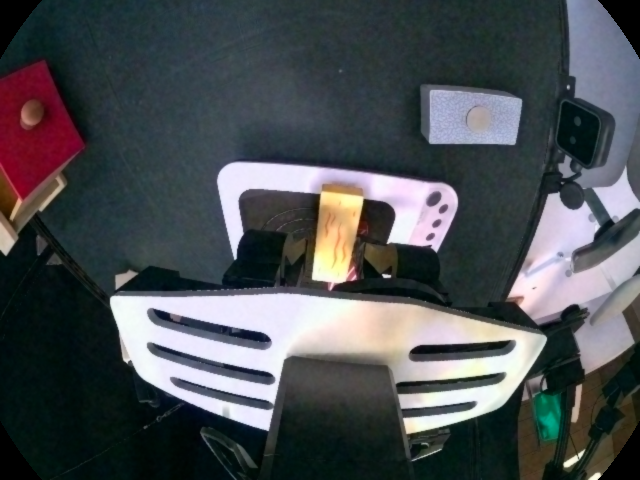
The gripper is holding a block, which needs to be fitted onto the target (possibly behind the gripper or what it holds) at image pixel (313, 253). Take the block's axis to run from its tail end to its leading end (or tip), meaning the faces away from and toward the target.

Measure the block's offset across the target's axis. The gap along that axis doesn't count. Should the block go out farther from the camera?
Yes
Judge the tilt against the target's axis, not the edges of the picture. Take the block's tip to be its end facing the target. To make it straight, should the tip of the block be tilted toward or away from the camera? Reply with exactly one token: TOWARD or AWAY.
TOWARD
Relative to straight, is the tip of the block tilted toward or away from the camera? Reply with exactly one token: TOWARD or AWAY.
AWAY
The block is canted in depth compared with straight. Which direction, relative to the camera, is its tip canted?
Away from the camera
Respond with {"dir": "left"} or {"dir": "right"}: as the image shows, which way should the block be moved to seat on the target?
{"dir": "left"}
